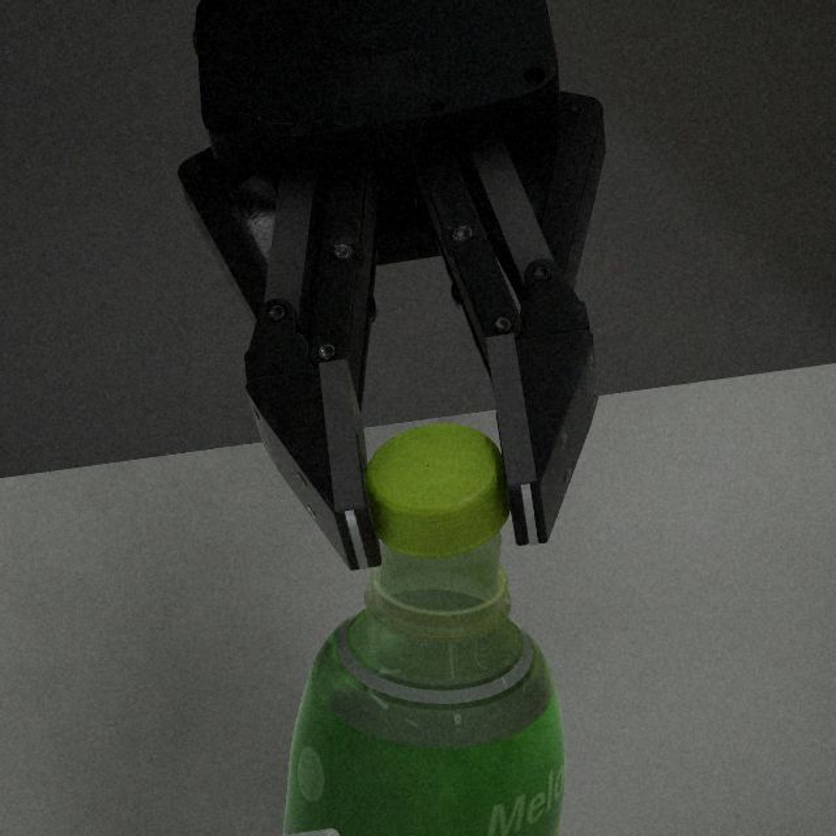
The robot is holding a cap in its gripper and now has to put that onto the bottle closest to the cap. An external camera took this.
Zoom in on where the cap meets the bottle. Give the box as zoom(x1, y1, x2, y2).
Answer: zoom(320, 420, 560, 660)
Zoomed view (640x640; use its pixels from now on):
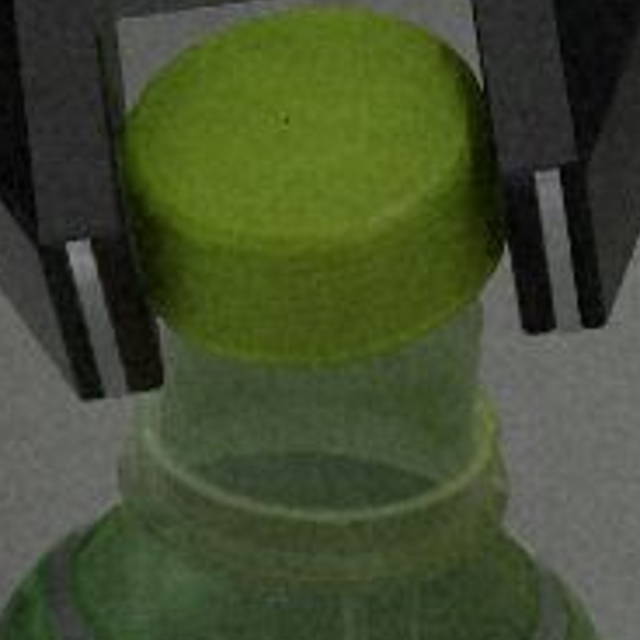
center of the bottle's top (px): (324, 308)
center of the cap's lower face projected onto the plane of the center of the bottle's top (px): (317, 307)
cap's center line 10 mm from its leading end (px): (304, 143)
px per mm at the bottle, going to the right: 12.5

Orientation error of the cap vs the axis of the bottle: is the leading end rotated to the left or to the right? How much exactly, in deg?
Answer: right, 11°

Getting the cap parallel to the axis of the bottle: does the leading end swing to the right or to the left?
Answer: left
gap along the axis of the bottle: 6.5 mm
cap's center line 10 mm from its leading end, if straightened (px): (329, 127)

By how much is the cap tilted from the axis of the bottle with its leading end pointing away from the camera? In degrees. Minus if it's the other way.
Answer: 12

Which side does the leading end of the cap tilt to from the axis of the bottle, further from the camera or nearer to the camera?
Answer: further
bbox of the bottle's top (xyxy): [163, 225, 484, 394]
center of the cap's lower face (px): (322, 237)
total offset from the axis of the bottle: 0.5 mm
